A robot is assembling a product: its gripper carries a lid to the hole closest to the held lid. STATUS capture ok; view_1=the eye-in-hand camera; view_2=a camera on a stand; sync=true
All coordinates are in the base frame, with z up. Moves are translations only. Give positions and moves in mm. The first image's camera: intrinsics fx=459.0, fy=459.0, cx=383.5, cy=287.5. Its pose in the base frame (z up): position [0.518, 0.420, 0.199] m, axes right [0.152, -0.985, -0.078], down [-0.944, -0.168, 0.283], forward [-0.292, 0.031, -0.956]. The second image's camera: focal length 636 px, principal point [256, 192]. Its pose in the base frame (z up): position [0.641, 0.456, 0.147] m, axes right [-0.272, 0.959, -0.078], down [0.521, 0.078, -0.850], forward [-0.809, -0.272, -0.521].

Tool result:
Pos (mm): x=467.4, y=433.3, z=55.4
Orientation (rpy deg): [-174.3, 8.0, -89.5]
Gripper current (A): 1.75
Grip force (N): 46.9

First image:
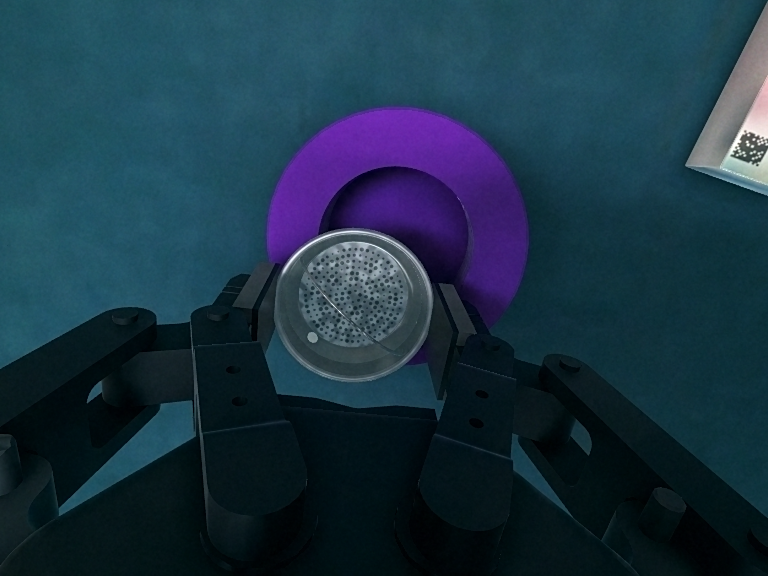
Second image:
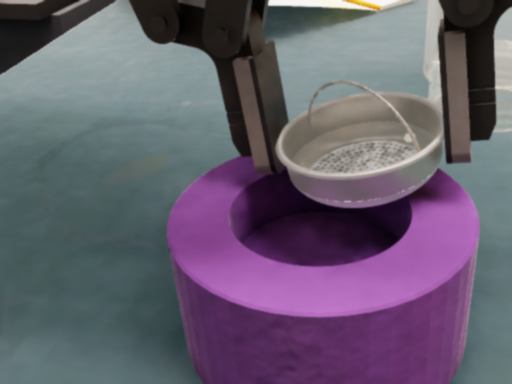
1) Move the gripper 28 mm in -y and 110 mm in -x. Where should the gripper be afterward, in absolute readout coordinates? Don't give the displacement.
x=357.4, y=405.3, z=55.4

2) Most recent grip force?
46.9 N
